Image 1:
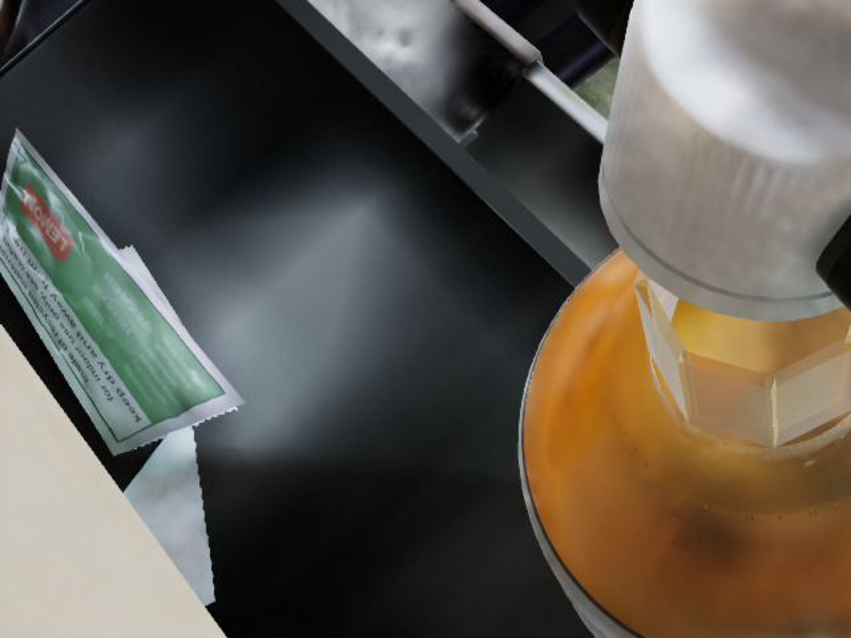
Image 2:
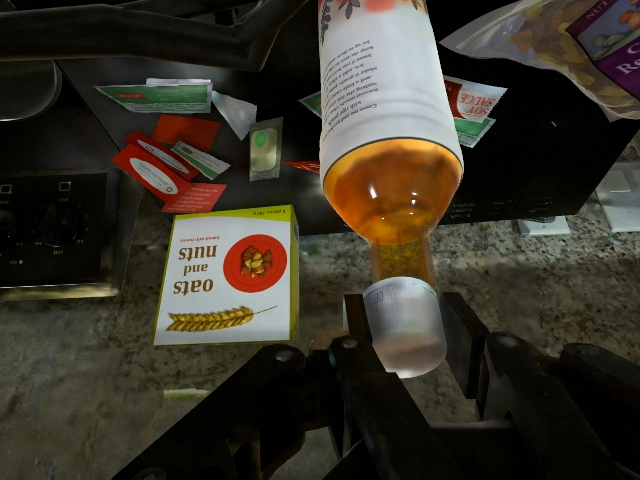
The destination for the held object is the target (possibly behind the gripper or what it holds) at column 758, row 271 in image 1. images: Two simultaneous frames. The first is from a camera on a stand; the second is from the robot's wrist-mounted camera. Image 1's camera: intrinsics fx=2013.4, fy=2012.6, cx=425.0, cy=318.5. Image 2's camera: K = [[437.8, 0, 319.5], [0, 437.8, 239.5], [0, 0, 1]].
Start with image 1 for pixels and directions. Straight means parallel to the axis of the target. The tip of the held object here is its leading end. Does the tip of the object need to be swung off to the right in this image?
Yes.
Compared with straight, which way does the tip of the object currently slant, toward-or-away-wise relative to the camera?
Toward the camera
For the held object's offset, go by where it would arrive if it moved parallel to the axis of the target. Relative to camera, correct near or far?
Near
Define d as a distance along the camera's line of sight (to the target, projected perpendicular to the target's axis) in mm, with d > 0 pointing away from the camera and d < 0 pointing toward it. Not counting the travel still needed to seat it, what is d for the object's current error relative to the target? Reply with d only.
5
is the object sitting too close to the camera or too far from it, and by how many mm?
too far from the camera, 5 mm
